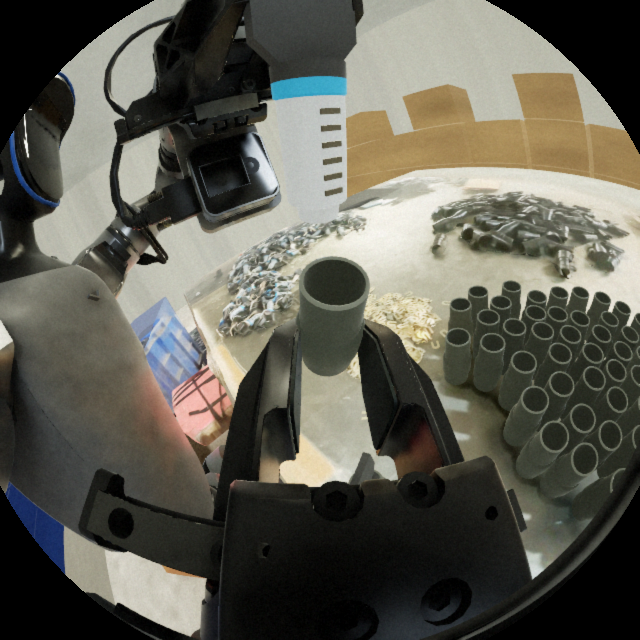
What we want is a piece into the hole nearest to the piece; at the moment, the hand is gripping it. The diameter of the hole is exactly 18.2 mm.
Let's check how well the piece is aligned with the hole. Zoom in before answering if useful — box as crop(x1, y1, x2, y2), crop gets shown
crop(120, 20, 480, 380)
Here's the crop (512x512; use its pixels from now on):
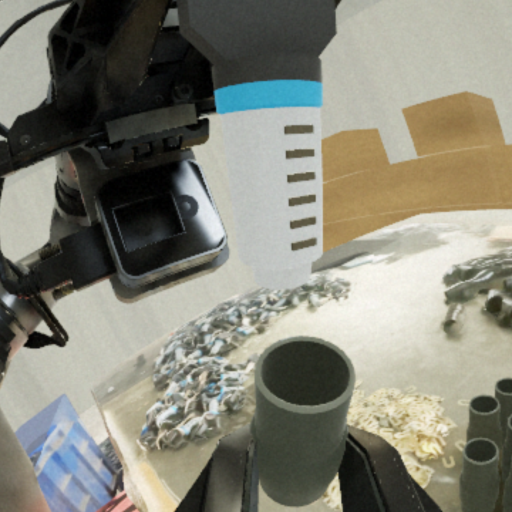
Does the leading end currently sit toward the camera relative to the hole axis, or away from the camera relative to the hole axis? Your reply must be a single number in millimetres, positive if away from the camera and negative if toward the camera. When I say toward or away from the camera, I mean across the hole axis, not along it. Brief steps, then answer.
Leading end at x=282, y=277, hole at x=305, y=368
Gap along the axis ≈ 17.6 mm
Pushed straight in, it lands at x=280, y=346
Its miss has a component of 20.9 px away from the camera
Scale that way ≈ 3.4 px/mm
Offset = 20.9 / 3.4 = 6.1 mm
Answer: 6.1
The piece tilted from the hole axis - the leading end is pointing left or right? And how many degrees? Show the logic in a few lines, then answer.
Leading end at x=282, y=277
30 mm back along its center line: x=270, y=109
If it were straight, that would be at x=288, y=110
The difference has a component of 20.0 px left
At about 7.06 px/mm, that's 20.0 / 7.06 = 2.8 mm
Its rear end leans asin(2.8 / 30) = 5° that way, so its leading end points right
Answer: right, 5°
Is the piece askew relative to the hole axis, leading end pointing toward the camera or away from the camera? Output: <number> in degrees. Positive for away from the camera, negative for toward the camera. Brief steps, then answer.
If it were straight, the piece would be seen about 57° from end-on
It's seen about 65° from end-on
Its rear end leans 65 - 57 = 8° away from the camera, so its leading end points toward the camera
Answer: -8
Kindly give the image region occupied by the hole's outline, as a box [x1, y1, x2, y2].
[260, 338, 350, 405]
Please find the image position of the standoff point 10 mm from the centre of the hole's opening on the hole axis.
x=309, y=331
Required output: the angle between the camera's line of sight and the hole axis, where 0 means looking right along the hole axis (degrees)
43°
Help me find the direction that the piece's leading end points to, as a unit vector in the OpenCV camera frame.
[0.06, 0.65, 0.76]
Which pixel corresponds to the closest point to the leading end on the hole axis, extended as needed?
x=313, y=298
